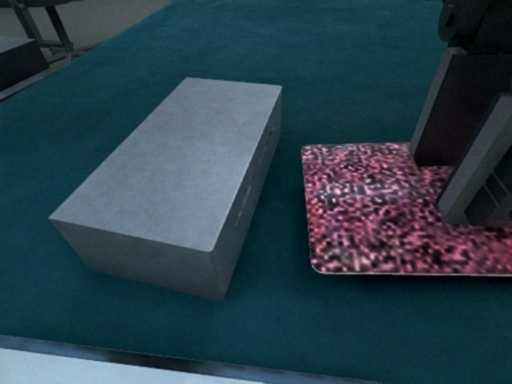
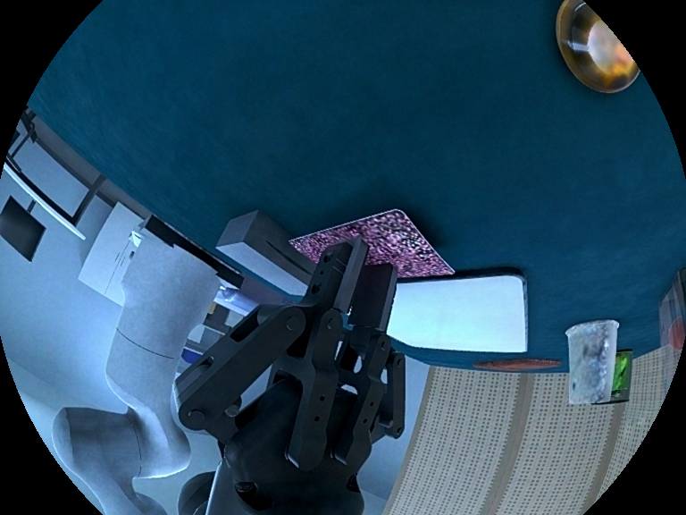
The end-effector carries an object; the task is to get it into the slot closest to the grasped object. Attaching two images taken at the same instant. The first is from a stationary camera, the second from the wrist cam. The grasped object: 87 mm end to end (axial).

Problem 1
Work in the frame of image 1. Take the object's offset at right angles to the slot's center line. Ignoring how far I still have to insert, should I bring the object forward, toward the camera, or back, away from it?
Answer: I should bring it back.
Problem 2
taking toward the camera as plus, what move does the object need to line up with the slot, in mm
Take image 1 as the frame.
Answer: -3.3 mm
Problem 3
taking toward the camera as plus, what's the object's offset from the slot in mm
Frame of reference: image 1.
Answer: +3.3 mm
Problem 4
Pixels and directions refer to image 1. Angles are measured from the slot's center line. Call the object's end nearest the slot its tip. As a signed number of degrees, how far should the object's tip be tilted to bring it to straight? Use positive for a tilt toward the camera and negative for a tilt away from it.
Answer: -6°
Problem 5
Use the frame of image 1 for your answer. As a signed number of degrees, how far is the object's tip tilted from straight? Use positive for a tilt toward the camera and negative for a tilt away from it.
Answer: +6°
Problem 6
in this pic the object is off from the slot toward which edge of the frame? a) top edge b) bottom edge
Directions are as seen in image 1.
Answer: b
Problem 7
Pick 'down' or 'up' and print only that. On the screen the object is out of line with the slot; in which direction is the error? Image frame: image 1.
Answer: down
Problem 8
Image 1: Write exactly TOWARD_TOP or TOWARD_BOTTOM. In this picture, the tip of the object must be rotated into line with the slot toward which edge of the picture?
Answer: TOWARD_TOP
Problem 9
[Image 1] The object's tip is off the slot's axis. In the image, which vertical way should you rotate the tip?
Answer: Up
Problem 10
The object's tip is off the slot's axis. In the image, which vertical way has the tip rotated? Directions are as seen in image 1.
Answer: Down
